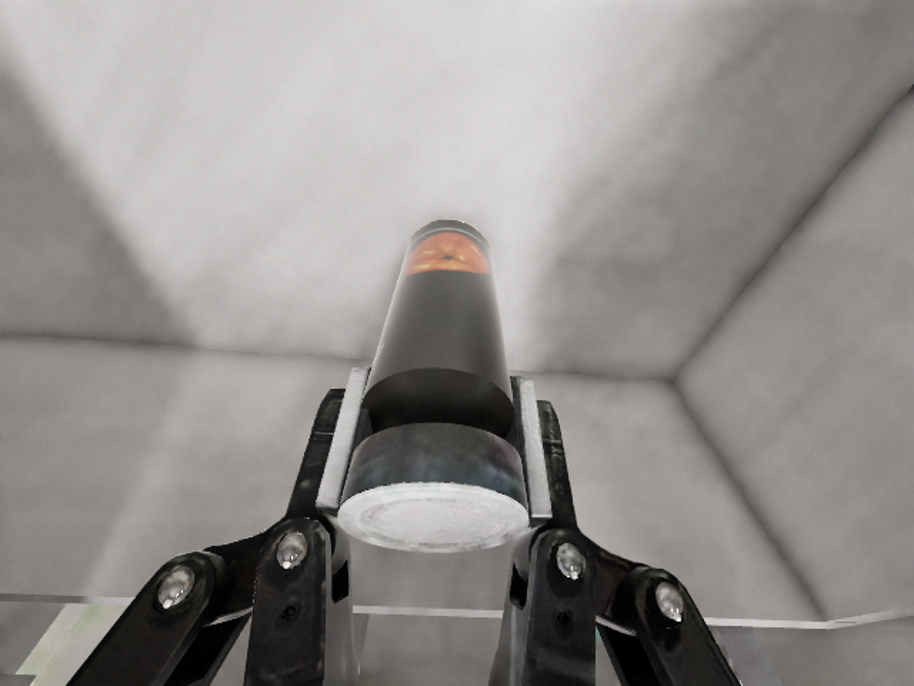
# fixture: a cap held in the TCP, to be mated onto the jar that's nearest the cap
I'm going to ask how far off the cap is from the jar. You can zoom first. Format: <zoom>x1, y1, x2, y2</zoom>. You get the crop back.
<zoom>290, 270, 570, 550</zoom>
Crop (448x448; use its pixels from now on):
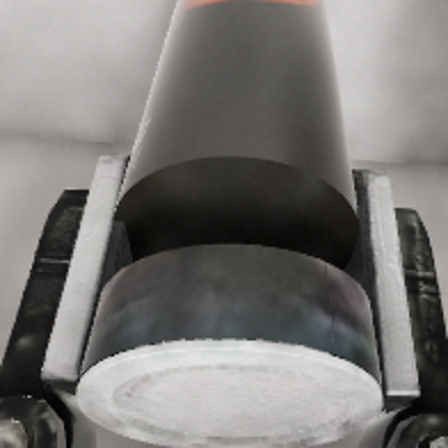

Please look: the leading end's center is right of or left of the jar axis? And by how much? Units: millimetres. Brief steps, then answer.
Leading end at (236, 317), jar at (236, 241)
Gap along the axis ≈ 11.3 mm
Pushed straight on, it lands at (240, 253)
Its miss has a component of 4.2 px right
Scale that way ≈ 6.02 px/mm
Offset = 4.2 / 6.02 = 0.7 mm
Answer: 0.7 mm right

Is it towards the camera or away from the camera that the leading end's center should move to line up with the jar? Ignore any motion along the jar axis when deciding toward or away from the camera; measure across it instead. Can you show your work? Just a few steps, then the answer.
Leading end at (236, 317), jar at (236, 241)
Gap along the axis ≈ 11.3 mm
Pushed straight on, it lands at (240, 253)
Its miss has a component of 11.5 px away from the camera
Scale that way ≈ 3.42 px/mm
Offset = 11.5 / 3.42 = 3.4 mm
Answer: Towards

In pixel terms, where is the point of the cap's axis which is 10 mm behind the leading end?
(232, 388)

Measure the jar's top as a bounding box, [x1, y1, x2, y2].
[111, 156, 360, 302]

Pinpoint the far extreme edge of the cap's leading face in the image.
(232, 368)

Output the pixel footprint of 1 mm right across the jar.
6.1

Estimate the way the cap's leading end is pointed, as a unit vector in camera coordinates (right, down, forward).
[0.00, -0.68, 0.73]

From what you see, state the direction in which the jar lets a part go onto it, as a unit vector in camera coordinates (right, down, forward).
[0.02, -0.67, 0.74]

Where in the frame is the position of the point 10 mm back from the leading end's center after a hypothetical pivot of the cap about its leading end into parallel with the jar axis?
(231, 388)

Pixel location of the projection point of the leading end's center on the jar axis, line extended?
(232, 306)

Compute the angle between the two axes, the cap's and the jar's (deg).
1
